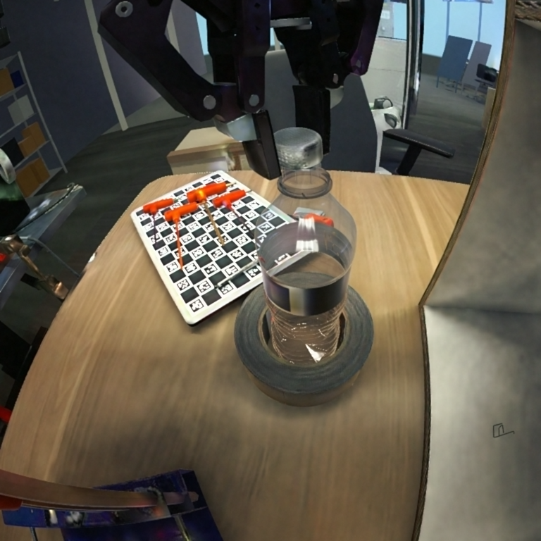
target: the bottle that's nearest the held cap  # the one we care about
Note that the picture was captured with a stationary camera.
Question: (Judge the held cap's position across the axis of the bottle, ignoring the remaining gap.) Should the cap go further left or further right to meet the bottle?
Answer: right
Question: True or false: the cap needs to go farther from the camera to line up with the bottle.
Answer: False
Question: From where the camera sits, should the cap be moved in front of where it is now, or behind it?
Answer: in front
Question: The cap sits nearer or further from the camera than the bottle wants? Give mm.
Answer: Further, 2.9 mm.
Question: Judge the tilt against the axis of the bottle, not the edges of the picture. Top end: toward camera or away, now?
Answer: toward
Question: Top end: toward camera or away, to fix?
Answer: away
